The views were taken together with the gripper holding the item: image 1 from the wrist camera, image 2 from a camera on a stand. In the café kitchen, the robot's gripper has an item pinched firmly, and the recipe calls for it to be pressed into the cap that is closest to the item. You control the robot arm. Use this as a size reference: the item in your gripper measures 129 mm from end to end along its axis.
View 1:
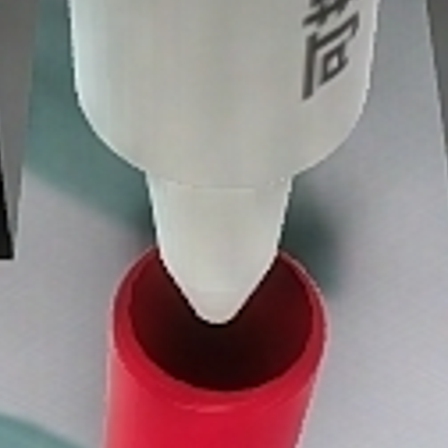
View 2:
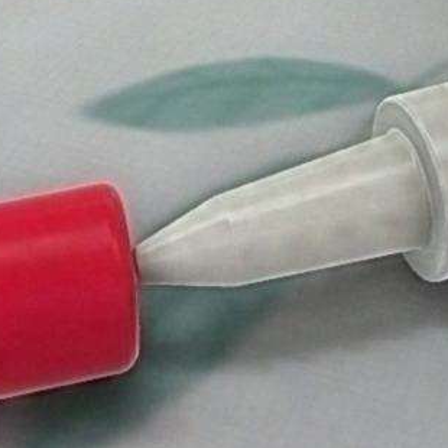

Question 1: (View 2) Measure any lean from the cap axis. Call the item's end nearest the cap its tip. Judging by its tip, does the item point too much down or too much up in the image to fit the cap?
down

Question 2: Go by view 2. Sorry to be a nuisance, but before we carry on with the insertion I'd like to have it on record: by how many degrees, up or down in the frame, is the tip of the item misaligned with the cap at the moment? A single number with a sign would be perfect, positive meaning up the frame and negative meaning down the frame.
-4°

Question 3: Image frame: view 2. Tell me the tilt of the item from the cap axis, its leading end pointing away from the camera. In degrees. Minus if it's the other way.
-2

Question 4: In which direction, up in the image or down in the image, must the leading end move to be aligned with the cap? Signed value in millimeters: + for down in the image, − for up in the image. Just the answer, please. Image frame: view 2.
0.3

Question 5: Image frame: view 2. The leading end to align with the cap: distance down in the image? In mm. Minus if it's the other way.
0.3
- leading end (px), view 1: (216, 306)
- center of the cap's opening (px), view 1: (221, 310)
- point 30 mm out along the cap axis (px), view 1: (269, 29)
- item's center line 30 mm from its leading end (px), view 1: (223, 30)
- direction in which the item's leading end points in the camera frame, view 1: [-0.02, 0.65, 0.76]
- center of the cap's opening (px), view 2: (127, 272)
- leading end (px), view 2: (135, 266)
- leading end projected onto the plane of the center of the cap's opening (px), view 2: (126, 267)
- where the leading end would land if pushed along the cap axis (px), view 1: (215, 311)
